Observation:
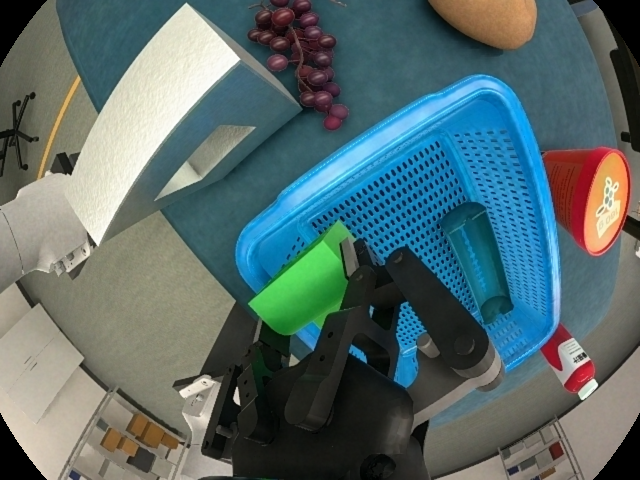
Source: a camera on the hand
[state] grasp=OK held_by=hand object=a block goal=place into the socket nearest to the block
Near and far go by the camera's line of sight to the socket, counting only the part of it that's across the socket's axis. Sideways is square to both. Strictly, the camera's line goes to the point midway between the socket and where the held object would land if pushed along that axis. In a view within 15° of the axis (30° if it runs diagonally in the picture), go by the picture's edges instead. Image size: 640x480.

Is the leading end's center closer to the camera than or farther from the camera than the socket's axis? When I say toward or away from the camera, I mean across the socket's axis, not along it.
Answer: Closer
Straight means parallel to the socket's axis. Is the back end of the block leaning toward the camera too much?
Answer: Yes
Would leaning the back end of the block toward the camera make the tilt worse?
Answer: Yes
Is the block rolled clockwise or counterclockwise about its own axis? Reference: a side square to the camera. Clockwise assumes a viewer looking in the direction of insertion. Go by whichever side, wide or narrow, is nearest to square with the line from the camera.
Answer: Counterclockwise
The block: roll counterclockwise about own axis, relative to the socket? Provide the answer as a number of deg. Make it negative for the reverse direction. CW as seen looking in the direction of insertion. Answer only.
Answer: 0
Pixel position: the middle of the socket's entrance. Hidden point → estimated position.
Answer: (208, 158)
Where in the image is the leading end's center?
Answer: (297, 257)
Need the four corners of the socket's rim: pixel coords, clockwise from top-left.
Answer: (219, 124), (256, 126), (201, 179), (153, 201)
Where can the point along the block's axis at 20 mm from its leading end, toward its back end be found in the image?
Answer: (317, 279)
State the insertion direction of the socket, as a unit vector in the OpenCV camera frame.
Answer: [-0.60, -0.74, -0.29]
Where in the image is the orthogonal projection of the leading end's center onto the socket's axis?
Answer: (290, 256)
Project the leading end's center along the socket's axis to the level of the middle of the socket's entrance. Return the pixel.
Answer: (208, 152)
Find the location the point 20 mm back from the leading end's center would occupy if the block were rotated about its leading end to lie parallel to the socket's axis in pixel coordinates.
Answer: (315, 278)
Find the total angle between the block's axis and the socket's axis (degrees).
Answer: 14
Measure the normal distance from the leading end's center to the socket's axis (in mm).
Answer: 12
